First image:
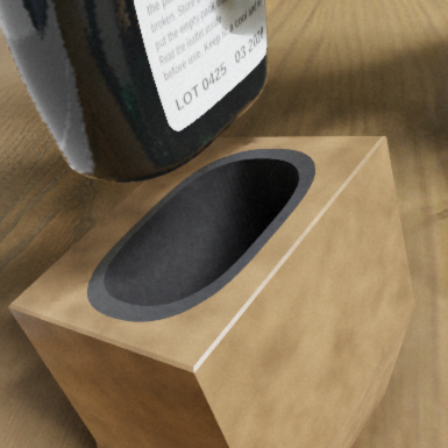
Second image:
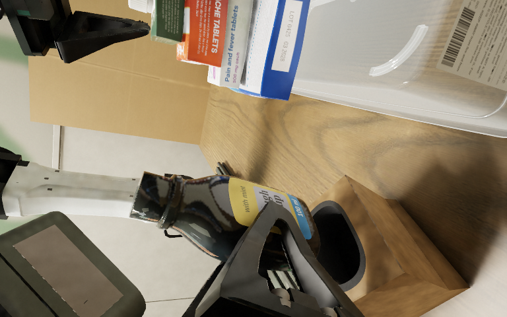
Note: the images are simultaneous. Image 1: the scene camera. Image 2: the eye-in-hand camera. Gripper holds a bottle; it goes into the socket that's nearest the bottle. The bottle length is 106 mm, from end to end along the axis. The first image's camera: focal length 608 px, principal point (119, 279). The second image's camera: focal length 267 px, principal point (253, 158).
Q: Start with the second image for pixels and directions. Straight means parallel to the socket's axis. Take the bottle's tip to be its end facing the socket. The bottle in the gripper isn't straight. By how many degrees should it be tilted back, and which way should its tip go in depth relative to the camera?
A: 4.6°, tip away from the camera

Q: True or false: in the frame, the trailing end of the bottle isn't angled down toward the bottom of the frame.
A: False

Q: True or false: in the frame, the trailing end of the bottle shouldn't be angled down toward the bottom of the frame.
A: True

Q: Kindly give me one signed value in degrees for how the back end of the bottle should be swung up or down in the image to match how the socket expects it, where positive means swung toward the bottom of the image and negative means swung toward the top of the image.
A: -6.8°

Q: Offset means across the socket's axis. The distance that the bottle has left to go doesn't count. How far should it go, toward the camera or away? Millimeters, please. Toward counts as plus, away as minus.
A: +2.5 mm

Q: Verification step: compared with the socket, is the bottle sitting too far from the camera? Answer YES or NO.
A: YES

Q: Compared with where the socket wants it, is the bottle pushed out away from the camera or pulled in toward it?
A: Pushed out

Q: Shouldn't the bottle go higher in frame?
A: Yes
